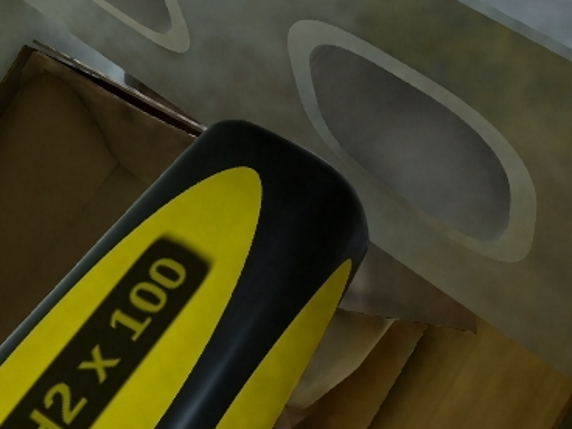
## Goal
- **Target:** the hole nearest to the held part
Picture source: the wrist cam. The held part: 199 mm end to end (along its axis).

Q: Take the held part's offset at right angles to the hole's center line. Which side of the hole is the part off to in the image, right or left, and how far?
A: Left, 7 mm
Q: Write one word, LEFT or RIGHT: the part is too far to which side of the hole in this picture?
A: LEFT
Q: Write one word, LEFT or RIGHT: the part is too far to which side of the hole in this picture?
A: LEFT
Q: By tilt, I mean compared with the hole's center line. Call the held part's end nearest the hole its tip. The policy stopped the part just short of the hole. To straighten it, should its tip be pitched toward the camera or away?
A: Its tip should be pitched toward the camera.
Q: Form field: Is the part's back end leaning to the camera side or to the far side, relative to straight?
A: The back end leans 2° to the camera side.
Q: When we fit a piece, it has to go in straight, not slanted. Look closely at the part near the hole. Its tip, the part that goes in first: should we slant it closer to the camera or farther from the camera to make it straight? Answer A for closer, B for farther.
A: A
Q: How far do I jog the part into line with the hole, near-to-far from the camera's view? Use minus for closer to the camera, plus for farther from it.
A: -12 mm
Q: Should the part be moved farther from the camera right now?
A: No
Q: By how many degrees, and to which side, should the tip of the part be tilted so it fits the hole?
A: 6° to the right
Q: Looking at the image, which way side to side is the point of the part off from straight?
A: Left
